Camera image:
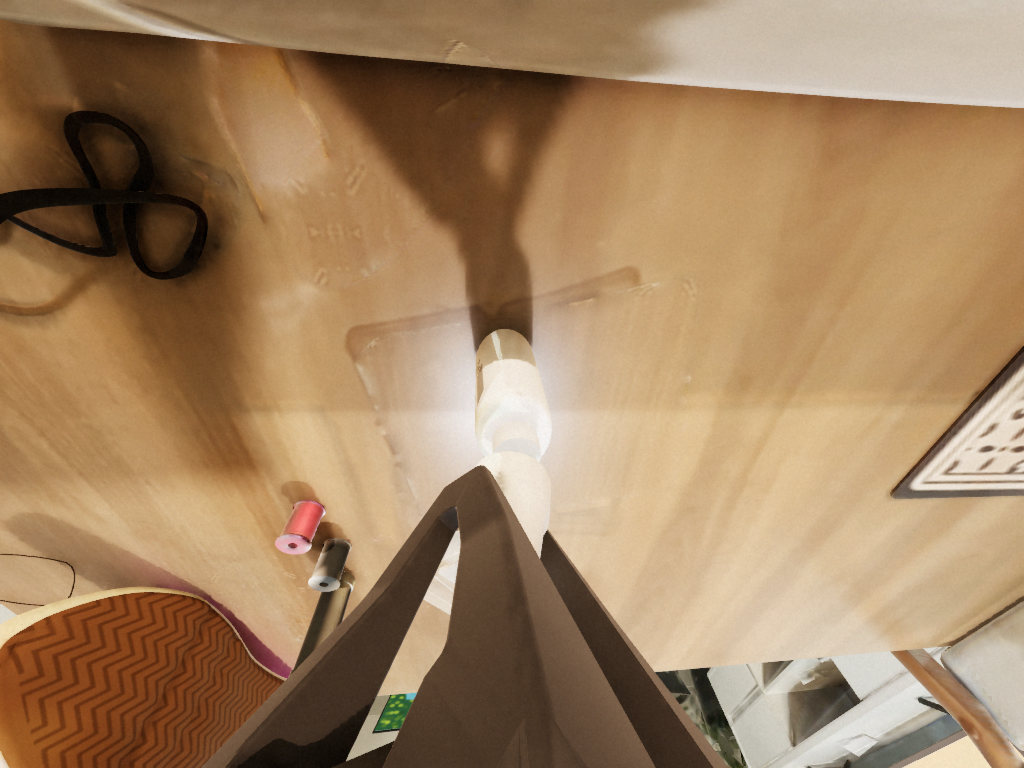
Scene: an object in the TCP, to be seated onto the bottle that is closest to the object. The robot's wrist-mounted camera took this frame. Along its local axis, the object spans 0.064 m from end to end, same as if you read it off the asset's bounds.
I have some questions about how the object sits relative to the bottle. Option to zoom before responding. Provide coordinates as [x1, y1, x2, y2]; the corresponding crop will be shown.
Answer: [430, 400, 560, 530]
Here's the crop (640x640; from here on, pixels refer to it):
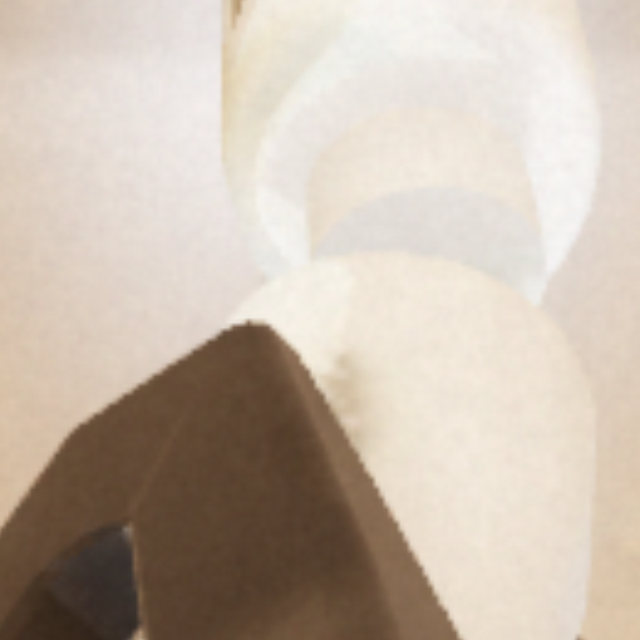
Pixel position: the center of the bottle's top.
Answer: (428, 278)
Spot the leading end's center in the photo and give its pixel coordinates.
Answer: (400, 401)
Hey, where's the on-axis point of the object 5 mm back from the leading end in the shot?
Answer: (391, 462)
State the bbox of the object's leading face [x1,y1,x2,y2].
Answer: [208, 247, 595, 539]
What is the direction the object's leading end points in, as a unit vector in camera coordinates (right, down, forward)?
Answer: [0.10, -0.48, 0.87]
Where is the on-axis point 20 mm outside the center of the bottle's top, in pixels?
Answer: (462, 533)
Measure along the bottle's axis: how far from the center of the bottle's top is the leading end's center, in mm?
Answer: 8.7 mm
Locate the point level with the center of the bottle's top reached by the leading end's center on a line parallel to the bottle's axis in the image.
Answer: (389, 300)
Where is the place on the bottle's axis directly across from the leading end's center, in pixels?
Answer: (442, 378)
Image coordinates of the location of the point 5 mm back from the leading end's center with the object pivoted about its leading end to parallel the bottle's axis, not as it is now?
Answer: (406, 466)
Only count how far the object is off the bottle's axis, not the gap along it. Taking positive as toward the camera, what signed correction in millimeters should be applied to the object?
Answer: +1.5 mm
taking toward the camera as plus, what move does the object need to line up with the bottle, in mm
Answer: +1.5 mm
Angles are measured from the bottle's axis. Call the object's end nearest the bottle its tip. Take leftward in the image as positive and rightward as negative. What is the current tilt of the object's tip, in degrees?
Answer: -9.8°
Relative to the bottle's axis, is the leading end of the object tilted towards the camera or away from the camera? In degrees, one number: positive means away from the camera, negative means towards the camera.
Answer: 4.6
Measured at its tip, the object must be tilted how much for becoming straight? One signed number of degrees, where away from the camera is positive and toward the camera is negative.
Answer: -4.6°
